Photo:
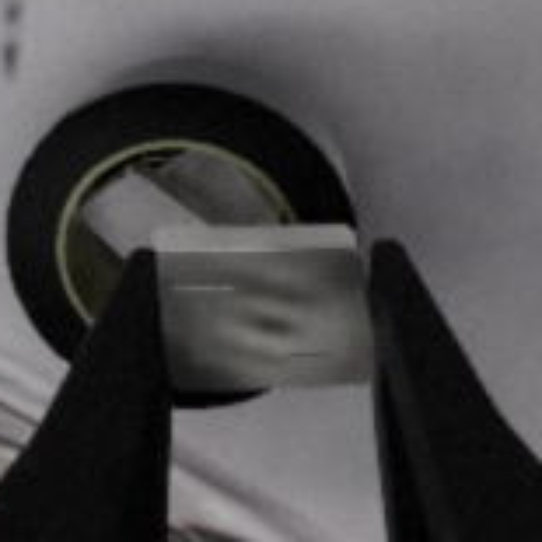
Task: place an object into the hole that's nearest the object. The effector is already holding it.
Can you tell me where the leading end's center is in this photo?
(268, 292)
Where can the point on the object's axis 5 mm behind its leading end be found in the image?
(268, 309)
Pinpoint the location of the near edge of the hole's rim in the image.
(193, 148)
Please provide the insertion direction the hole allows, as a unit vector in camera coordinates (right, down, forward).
[-0.01, -0.23, 0.97]
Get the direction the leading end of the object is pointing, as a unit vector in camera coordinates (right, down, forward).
[-0.03, -0.22, 0.97]
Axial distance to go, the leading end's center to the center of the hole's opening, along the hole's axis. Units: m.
0.0195 m
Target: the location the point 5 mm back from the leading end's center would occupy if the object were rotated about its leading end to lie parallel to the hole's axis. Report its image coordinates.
(267, 309)
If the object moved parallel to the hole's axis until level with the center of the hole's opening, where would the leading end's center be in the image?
(269, 236)
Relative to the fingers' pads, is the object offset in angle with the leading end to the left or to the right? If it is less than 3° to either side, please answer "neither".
neither
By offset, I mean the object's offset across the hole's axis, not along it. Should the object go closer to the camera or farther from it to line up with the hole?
Farther
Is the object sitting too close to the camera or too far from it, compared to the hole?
Too close
